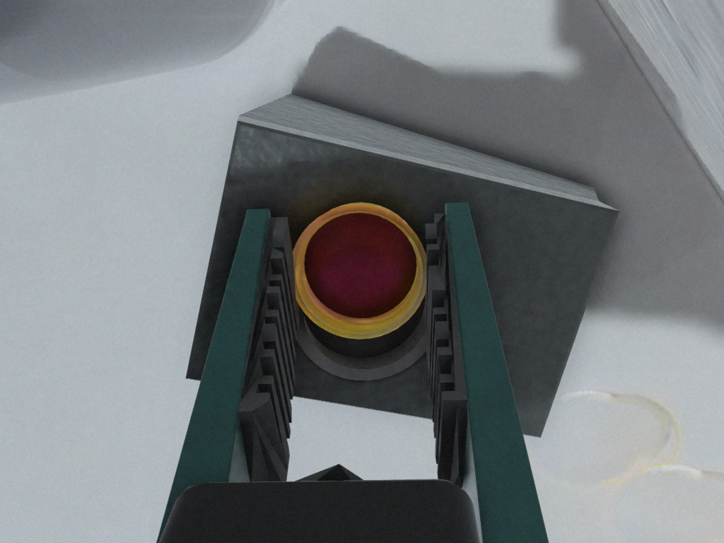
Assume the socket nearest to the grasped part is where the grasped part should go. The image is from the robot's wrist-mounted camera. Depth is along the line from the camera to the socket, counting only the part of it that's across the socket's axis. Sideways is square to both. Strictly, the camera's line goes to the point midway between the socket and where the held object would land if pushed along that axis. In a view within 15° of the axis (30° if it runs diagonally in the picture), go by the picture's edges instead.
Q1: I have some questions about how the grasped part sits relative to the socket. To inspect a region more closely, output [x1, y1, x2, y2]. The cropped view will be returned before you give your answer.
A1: [110, 80, 550, 520]
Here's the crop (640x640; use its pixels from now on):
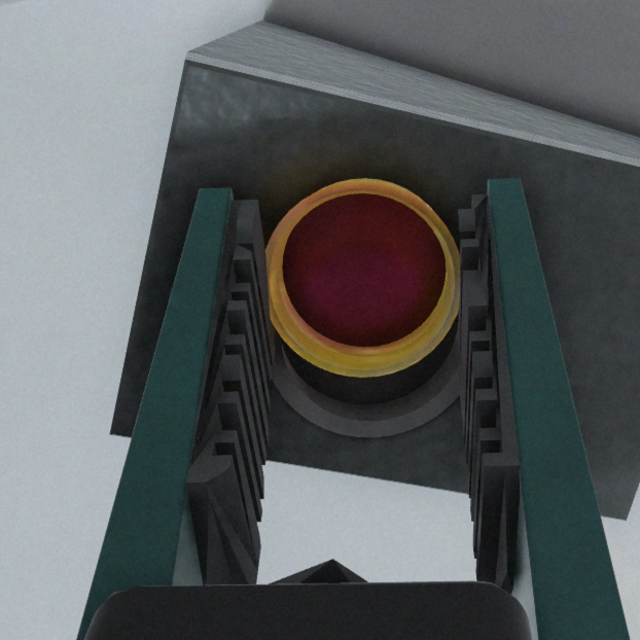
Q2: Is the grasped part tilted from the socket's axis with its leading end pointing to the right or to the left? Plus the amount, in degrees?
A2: 8.0 degrees right
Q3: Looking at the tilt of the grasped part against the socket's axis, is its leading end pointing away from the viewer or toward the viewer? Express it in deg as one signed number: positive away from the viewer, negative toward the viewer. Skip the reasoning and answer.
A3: 6.1
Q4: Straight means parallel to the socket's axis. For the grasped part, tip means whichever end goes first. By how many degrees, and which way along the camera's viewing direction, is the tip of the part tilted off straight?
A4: 6.1° away from the camera
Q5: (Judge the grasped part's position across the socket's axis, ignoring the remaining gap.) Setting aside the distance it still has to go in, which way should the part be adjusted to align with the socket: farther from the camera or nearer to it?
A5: Farther
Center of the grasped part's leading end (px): (364,264)
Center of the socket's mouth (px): (375,335)
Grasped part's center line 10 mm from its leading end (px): (361,282)
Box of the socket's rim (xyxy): [281, 245, 466, 420]
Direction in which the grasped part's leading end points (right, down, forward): [0.04, -0.25, 0.97]
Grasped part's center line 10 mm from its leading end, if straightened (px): (374,285)
